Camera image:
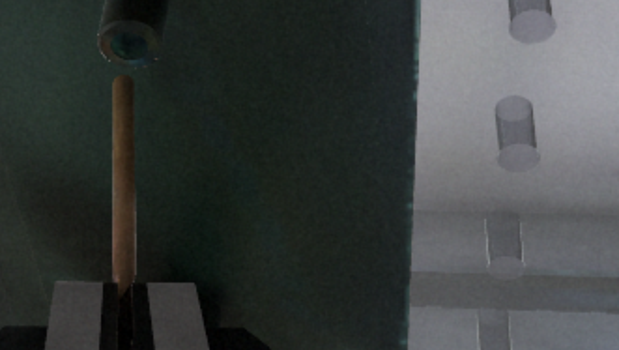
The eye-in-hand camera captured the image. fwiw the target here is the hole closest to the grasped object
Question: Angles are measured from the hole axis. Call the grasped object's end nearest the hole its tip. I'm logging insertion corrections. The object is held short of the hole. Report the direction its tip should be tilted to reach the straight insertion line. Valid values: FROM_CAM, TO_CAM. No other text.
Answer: FROM_CAM
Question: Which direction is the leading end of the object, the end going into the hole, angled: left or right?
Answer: left
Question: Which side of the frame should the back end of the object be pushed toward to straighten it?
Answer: Left
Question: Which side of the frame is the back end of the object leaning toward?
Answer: Right
